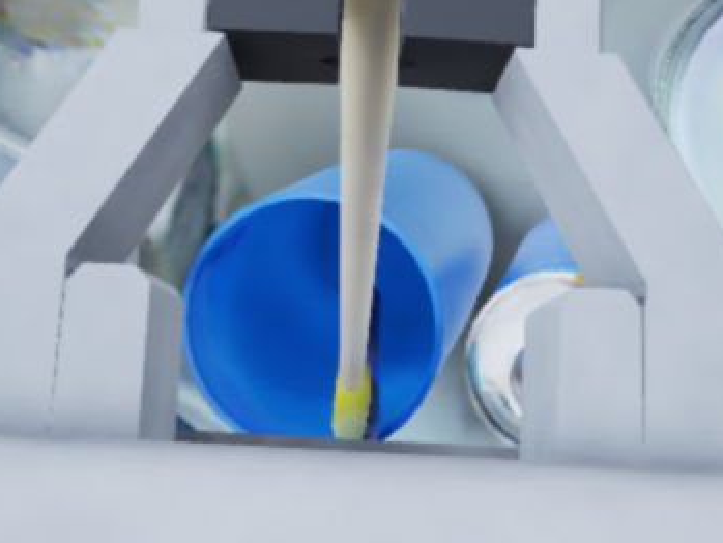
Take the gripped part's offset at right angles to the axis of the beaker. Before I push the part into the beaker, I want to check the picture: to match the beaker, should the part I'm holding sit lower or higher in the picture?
higher

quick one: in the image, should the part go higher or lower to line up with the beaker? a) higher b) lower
a

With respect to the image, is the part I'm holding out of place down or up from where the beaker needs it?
down

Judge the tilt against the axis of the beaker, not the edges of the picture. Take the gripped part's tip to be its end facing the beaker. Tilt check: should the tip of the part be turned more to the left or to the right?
right

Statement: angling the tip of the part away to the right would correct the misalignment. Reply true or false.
true

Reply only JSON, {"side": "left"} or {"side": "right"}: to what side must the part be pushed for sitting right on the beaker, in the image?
{"side": "left"}

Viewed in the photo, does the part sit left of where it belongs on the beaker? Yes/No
No

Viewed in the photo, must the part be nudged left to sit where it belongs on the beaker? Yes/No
Yes

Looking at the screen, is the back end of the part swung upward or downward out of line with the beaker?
upward

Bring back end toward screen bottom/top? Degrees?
Toward screen bottom, 23°
